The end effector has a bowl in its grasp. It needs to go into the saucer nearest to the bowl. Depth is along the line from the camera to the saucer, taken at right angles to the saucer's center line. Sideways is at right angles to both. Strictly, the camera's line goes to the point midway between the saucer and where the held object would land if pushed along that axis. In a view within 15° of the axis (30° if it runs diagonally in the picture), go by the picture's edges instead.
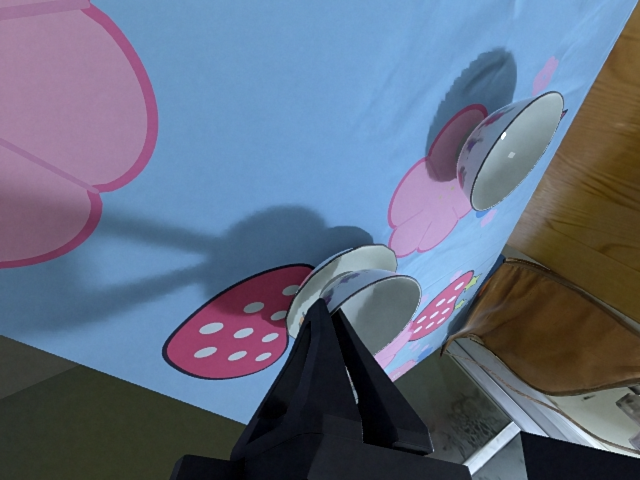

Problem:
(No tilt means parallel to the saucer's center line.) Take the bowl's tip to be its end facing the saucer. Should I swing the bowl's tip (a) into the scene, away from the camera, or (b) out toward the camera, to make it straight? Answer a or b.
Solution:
b
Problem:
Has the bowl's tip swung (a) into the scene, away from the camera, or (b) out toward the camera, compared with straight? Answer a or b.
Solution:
a
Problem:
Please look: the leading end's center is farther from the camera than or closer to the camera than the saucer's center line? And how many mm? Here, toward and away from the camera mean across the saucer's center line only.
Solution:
24 mm closer
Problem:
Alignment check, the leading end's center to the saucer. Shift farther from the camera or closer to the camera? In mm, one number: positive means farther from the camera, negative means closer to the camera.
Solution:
24
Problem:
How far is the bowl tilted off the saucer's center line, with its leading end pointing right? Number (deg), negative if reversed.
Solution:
1
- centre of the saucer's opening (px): [346, 297]
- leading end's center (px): [341, 291]
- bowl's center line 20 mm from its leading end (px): [355, 309]
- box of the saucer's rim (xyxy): [287, 246, 395, 340]
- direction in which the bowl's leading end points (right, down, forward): [-0.44, -0.53, 0.73]
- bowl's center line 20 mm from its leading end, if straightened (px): [356, 310]
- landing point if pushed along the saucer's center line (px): [337, 286]
